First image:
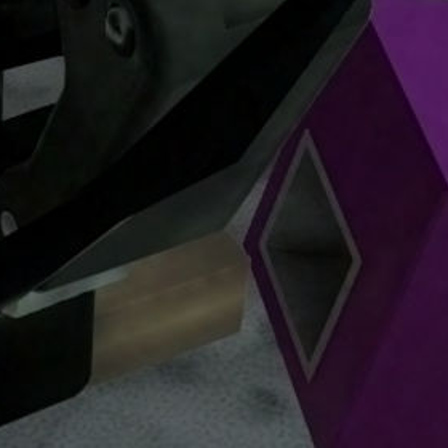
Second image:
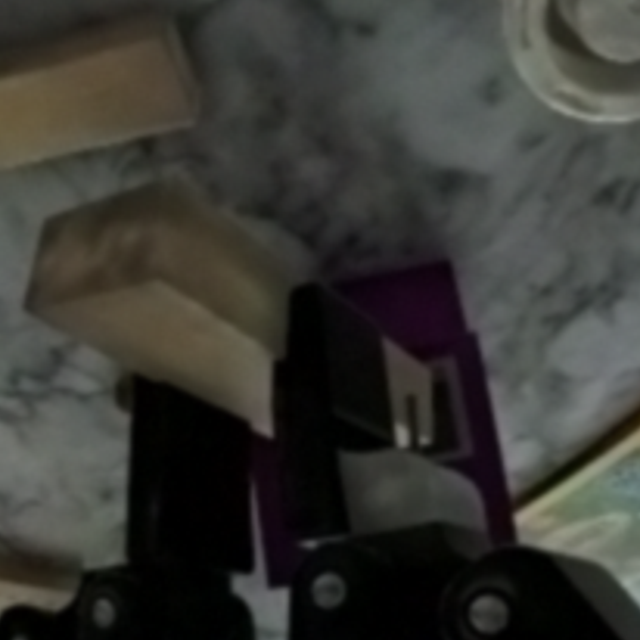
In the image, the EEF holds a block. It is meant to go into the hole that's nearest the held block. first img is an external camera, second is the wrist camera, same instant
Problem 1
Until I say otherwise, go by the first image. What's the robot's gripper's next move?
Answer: Swing the block's back end 25° up in the image and 7° away from the camera, pivoting on its leading end. Roll it 5° counterclockwise, as seen from its back end. Then guide it straight in.
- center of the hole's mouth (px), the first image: (307, 252)
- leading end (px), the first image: (203, 240)
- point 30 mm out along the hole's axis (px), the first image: (112, 222)
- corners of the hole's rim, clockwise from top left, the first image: (306, 144), (353, 260), (308, 364), (265, 245)
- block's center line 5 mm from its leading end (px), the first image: (173, 251)
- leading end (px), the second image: (374, 416)
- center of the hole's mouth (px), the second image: (386, 420)
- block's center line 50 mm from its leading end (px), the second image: (213, 322)
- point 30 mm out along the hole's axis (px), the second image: (371, 413)
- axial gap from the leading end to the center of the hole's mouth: 16.3 mm
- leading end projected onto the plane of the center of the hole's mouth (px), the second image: (382, 420)
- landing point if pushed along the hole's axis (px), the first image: (308, 256)
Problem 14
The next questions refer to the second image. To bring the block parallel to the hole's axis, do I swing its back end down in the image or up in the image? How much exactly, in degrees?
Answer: down, 14°
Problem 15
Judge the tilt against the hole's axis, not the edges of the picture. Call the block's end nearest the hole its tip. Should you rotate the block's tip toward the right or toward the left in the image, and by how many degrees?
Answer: Toward the left, 22°
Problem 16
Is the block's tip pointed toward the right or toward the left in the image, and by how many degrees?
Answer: Toward the right, 22°
